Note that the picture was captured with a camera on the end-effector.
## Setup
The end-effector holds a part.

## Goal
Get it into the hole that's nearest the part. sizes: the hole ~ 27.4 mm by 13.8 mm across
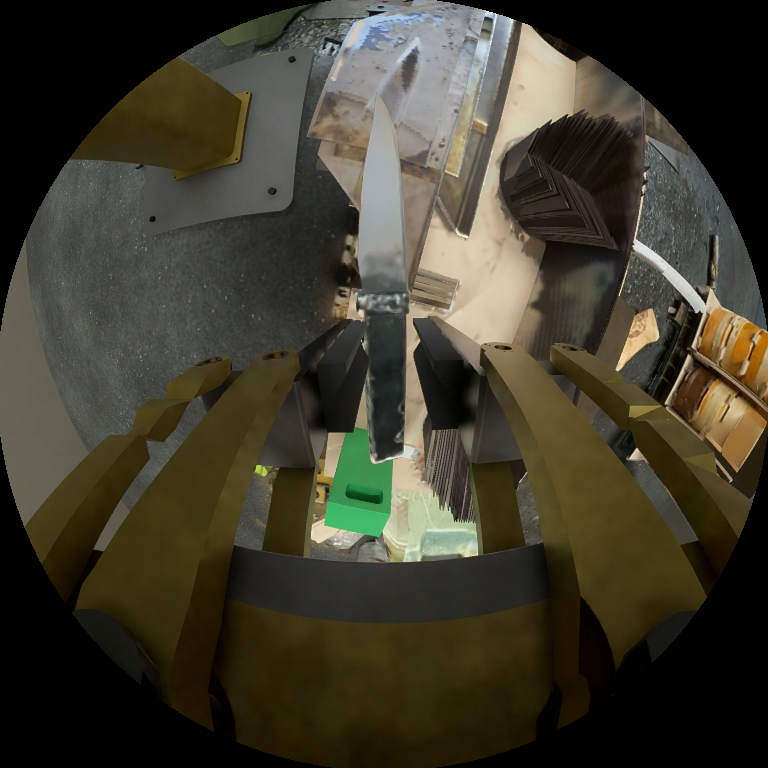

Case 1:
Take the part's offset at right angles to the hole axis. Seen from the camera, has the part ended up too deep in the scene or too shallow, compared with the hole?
Too deep
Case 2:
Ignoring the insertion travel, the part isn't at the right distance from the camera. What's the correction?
Bring it closer to the camera.
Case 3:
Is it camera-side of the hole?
No.
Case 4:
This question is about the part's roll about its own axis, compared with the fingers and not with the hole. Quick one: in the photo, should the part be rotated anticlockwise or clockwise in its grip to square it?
It should be rotated clockwise in its grip.
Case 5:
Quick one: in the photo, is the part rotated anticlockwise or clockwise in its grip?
It's rotated anticlockwise in its grip.
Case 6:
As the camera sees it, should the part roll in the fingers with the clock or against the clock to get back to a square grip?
with the clock
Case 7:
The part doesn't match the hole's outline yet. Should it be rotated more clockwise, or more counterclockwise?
It should be rotated more clockwise.
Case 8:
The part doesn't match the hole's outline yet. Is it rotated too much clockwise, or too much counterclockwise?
It's rotated too much counterclockwise.
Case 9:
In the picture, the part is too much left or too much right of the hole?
Too much right
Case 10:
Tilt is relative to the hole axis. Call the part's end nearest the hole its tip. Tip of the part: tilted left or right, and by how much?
Right by 15°
